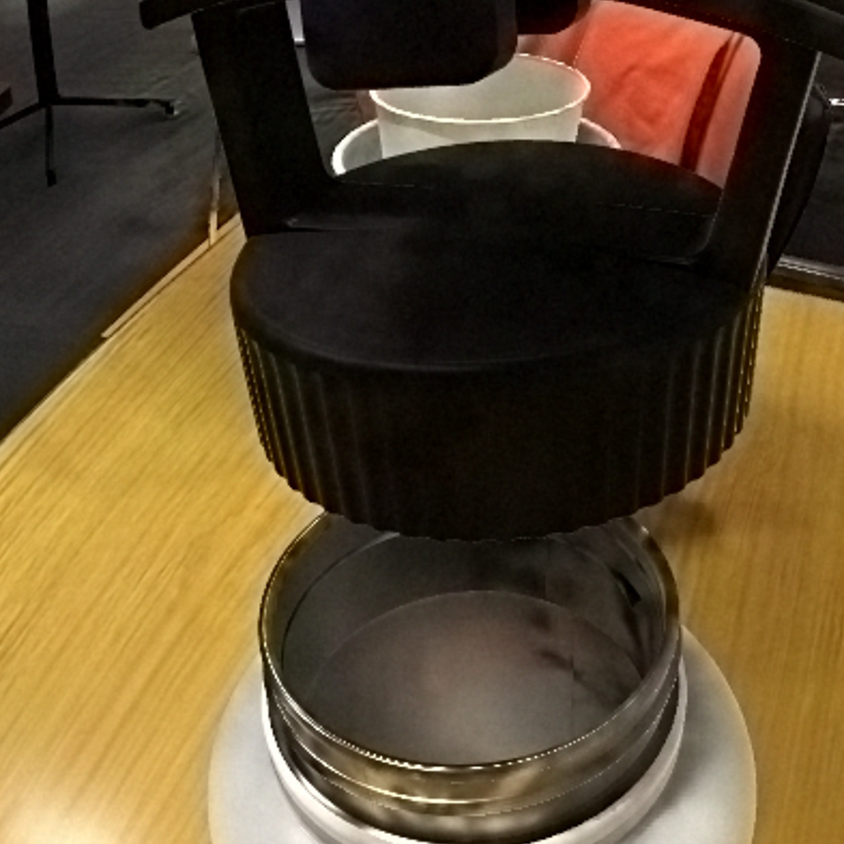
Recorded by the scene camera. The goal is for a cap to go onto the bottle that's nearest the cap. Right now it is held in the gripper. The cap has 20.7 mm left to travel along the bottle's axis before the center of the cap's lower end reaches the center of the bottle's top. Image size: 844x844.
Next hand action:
Tilt the cap's back end 3 degrees to the right, pivoting on its leading end. Shift the cap 6.0 mm to the left and 20.1 mm toward the viewer. Then push it straight on.
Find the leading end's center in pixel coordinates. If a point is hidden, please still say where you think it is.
[503, 382]
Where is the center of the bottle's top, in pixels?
[466, 596]
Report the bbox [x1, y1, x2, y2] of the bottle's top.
[257, 462, 680, 776]
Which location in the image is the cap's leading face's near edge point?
[512, 547]
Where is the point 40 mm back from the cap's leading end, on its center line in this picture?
[492, 103]
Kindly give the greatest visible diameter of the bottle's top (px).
426 px
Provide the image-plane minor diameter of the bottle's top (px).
313 px
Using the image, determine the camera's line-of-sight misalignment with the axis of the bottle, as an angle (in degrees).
45 degrees
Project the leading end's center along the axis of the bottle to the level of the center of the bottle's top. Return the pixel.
[504, 498]
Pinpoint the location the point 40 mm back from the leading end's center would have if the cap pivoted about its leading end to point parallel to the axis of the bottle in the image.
[508, 105]
